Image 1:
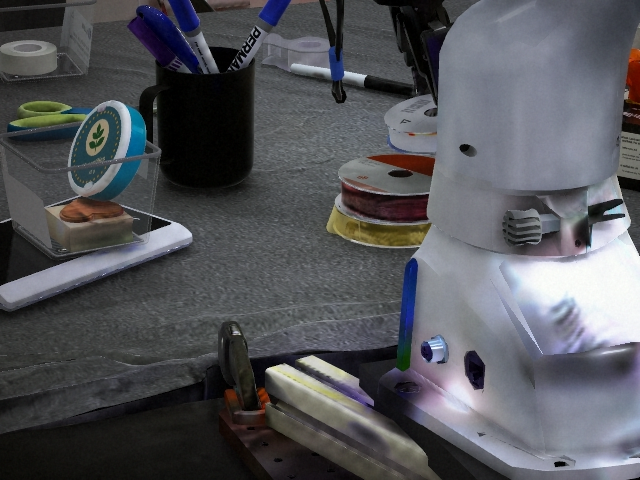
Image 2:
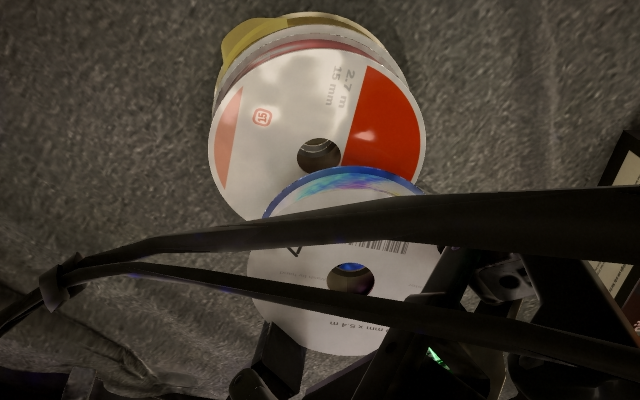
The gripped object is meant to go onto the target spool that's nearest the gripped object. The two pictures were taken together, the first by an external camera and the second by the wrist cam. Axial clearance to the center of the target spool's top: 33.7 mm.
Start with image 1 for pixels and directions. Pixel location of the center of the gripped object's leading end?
(439, 134)
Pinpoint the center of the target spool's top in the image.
(400, 173)
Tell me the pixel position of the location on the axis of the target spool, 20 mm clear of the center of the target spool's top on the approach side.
(401, 149)
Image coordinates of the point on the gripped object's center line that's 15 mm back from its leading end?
(436, 116)
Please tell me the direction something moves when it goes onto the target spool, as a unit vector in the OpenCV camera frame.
[-0.01, 0.94, 0.35]
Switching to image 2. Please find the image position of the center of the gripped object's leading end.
(350, 252)
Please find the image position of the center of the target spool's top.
(318, 158)
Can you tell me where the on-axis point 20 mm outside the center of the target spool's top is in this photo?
(323, 182)
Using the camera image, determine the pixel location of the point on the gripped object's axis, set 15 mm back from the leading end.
(351, 274)
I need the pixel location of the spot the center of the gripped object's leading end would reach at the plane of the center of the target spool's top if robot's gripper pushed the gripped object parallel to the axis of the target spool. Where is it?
(340, 207)
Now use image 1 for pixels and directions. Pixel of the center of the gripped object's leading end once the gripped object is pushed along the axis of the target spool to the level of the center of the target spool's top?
(438, 175)
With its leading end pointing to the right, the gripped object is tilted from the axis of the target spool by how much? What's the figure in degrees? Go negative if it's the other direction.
+9
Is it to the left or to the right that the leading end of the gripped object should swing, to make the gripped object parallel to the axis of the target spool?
left
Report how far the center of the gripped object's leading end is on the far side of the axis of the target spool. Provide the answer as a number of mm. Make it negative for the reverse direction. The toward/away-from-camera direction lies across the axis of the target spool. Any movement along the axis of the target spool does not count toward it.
-3.2
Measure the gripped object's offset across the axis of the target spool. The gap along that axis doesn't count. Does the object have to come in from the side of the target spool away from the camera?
No
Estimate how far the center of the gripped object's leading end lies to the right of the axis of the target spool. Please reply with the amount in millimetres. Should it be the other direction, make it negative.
+29.7
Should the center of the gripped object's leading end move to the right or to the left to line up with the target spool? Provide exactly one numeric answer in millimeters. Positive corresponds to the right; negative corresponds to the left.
-29.7
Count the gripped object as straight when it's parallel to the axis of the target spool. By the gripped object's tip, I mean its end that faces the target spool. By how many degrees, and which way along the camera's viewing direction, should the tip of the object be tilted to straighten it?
4° toward the camera
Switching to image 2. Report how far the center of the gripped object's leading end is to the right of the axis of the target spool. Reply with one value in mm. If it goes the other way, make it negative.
+5.3
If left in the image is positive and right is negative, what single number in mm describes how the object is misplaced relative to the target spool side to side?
-5.3 mm
